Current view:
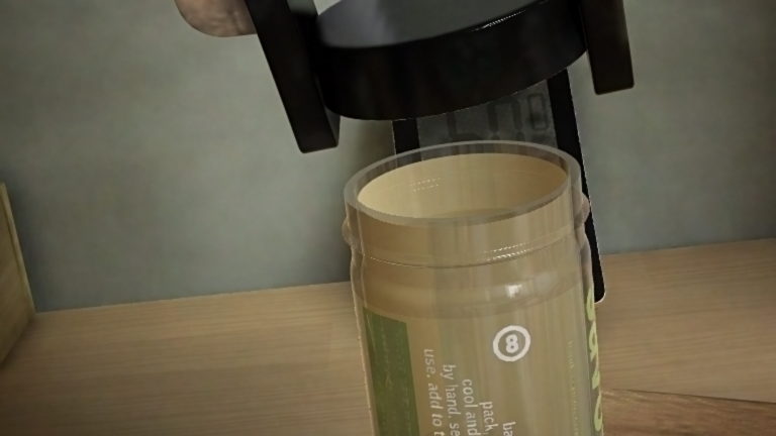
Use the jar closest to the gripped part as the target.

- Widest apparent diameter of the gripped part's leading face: 280 px
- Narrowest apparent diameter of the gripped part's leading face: 85 px
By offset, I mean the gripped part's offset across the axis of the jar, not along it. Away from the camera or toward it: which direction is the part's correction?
Away from the camera.
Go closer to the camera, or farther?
Farther.
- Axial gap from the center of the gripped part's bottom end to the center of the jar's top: 23 mm
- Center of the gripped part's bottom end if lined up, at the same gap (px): (448, 59)
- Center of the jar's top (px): (461, 177)
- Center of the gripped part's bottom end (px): (456, 63)
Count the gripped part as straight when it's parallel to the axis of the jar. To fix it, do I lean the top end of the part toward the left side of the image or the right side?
Right side
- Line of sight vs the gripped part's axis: 72 deg
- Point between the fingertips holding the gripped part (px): (466, 103)
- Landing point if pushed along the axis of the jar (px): (468, 183)
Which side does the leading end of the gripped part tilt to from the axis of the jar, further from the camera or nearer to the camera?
Further
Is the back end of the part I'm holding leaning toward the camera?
Yes.
